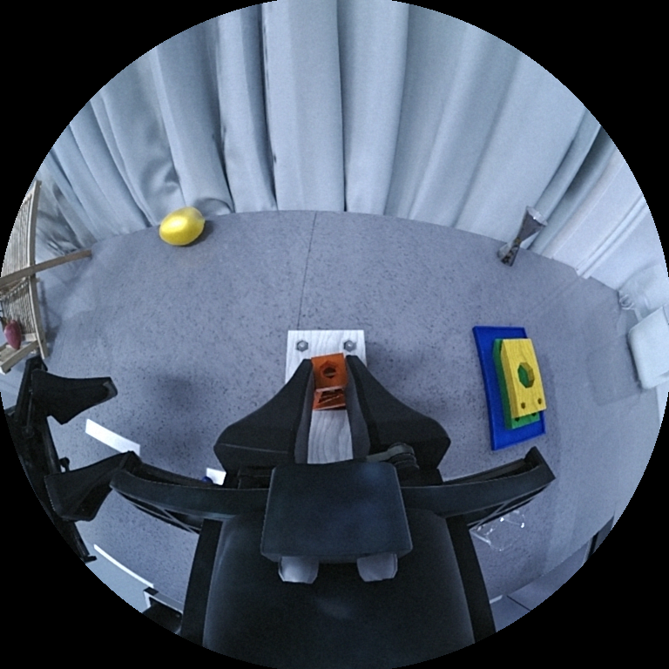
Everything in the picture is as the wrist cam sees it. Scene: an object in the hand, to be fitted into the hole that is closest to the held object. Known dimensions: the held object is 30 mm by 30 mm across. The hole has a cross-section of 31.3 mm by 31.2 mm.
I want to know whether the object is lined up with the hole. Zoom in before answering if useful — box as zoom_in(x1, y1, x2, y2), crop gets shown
zoom_in(260, 340, 360, 440)
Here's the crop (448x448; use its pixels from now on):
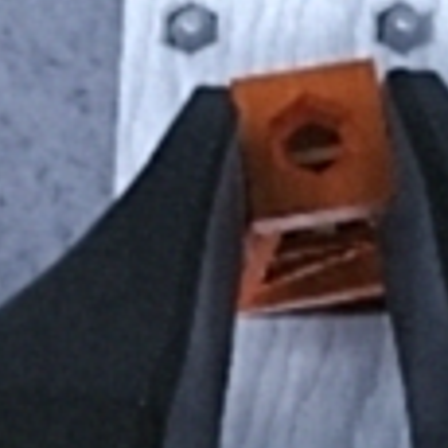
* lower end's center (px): [311, 205]
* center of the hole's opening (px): [298, 209]
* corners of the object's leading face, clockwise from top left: [199, 125], [391, 95], [428, 285], [227, 318]
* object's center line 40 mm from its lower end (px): [314, 139]
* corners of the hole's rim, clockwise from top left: [195, 109], [400, 108], [407, 312], [190, 313]
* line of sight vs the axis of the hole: 11.8 degrees
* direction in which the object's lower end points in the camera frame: [-0.03, 0.40, 0.92]
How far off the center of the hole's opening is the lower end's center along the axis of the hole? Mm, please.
Unclear from nearly end-on: probably 0 to 5 mm. A look from the side would settle it.
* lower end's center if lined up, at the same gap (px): [298, 207]
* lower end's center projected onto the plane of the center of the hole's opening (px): [311, 206]
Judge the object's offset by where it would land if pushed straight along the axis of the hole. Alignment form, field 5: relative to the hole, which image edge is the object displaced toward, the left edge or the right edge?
Right edge
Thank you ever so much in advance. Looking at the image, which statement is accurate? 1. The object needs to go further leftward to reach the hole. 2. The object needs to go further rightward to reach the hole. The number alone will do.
1
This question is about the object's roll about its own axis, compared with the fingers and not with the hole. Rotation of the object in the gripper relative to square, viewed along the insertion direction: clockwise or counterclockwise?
Counterclockwise
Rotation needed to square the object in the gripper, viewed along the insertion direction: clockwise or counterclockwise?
Clockwise
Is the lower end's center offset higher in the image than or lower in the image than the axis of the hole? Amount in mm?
higher, 0.4 mm
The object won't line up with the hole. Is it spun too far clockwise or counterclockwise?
It's spun 9.0° too far counterclockwise.
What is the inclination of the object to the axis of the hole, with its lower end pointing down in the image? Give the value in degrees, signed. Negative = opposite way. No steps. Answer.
-1.2
